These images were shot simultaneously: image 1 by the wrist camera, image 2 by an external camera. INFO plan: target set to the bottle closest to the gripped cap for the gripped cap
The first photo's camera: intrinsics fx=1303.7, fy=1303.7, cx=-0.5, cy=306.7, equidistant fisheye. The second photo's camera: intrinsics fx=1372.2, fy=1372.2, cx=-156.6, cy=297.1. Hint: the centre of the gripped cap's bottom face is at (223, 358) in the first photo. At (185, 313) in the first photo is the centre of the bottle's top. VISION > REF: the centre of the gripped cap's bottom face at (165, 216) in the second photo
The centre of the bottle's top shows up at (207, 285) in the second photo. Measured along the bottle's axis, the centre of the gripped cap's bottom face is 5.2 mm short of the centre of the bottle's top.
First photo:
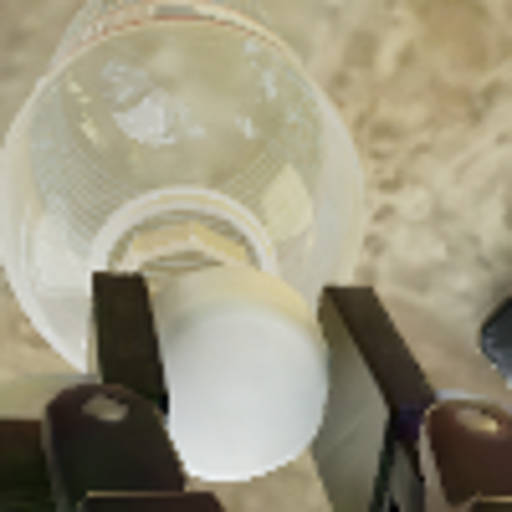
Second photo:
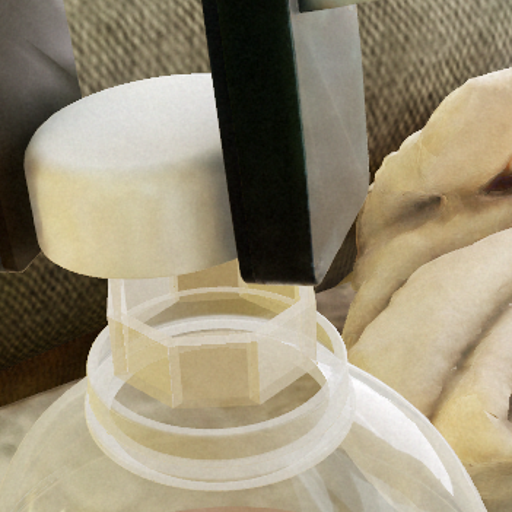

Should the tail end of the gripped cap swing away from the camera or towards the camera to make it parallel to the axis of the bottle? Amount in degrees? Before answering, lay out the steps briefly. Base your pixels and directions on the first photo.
Leading end at (223, 358)
10 mm back along its center line: (234, 392)
If it were straight, that would be at (227, 388)
The difference has a component of 4.8 px away from the camera
At about 7.27 px/mm, that's 4.8 / 7.27 = 0.7 mm
Its tail end leans asin(0.7 / 10) = 4° that way, so its leading end points towards the camera
Final answer: 4° towards
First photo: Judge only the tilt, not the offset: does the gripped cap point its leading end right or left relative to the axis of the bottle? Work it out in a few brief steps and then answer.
Leading end at (223, 358)
10 mm back along its center line: (234, 392)
If it were straight, that would be at (227, 388)
The difference has a component of 6.9 px right
At about 7.9 px/mm, that's 6.9 / 7.9 = 0.9 mm
Its tail end leans asin(0.9 / 10) = 5° that way, so its leading end points left
Final answer: Left
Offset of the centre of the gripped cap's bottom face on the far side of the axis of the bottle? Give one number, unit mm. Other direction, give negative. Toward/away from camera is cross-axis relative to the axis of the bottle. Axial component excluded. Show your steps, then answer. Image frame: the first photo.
The first photo: leading end at (223, 358), bottle at (185, 313)
The second photo: leading end at (165, 216), bottle at (207, 285)
Let g be the gap along the axis, d the offset away from the first photo's camera, and s the offset to the right in the first photo
s ≈ 4.7 mm
In the first photo it looks 6.3 mm out along the axis: 0.34 g + 0.94 d - 0.04 s = 6.3
In the second photo it looks 7.5 mm out along the axis: 0.83 g + 0.55 d + 0.1 s = 7.5
Solving: g = 5.1 mm, d = 5.0 mm
Final answer: 5.0
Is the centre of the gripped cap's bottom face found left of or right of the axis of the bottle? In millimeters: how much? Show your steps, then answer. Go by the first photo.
Leading end at (223, 358), bottle at (185, 313)
Gap along the axis ≈ 5.2 mm
Pushed straight on, it lands at (222, 344)
Its miss has a component of 34.2 px right
Scale that way ≈ 7.32 px/mm
Offset = 34.2 / 7.32 = 4.7 mm
Final answer: 4.7 mm right
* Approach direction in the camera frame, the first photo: [0.12, -0.34, 0.93]
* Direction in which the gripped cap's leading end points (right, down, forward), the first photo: [0.02, -0.39, 0.92]
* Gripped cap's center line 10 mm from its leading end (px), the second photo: (150, 128)
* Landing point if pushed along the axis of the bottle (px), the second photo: (169, 258)
